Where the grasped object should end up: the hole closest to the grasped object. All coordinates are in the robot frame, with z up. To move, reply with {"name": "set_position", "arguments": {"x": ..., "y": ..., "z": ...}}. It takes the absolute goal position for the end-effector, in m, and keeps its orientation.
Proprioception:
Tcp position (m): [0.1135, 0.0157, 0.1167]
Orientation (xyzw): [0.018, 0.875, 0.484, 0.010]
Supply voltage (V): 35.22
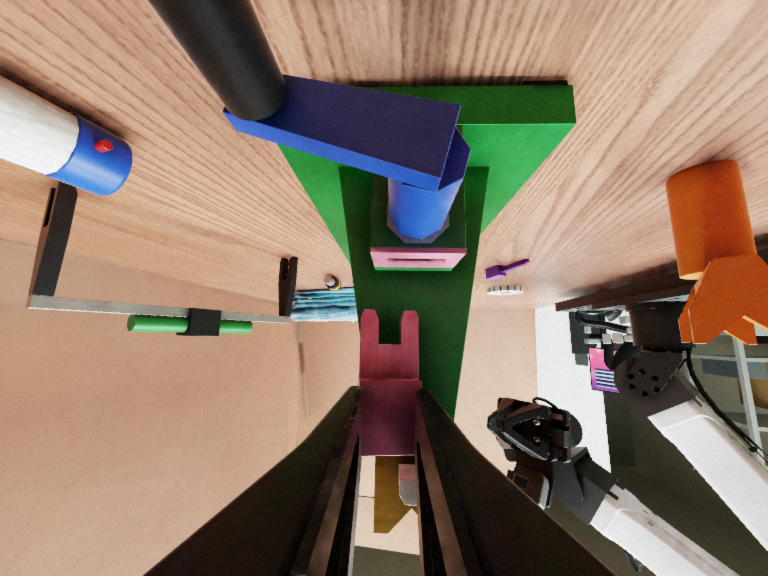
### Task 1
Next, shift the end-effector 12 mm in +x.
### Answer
{"name": "set_position", "arguments": {"x": 0.1255, "y": 0.0157, "z": 0.1167}}
